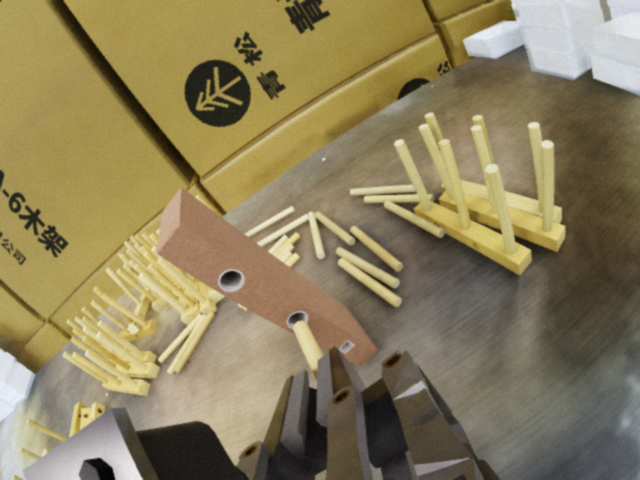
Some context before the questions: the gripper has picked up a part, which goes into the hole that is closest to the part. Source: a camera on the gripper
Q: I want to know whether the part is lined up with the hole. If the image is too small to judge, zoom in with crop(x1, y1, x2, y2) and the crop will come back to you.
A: crop(250, 290, 350, 390)
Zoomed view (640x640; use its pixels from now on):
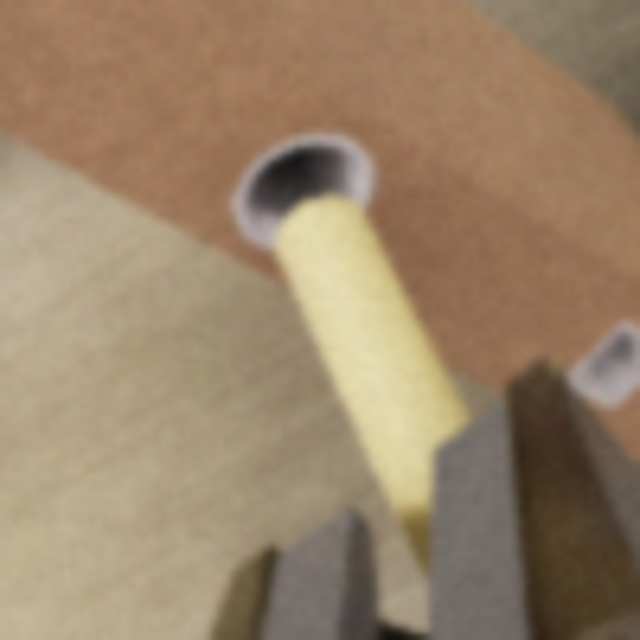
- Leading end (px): (319, 230)
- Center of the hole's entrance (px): (304, 193)
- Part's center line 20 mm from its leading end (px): (386, 370)
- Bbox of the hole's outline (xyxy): [244, 144, 363, 241]
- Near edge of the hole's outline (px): (283, 152)
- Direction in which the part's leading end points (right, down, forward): [-0.35, -0.43, 0.83]
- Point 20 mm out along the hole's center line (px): (373, 324)
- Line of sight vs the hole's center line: 44 deg
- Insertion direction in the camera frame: [-0.37, -0.43, 0.82]
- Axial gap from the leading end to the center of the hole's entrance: 7.6 mm
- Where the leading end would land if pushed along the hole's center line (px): (295, 182)
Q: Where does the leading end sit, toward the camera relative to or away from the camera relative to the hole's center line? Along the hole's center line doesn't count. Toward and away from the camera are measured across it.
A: Toward
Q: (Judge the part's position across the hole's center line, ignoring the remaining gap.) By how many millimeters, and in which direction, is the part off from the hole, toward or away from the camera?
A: 2.0 mm toward the camera
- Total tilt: 2 deg
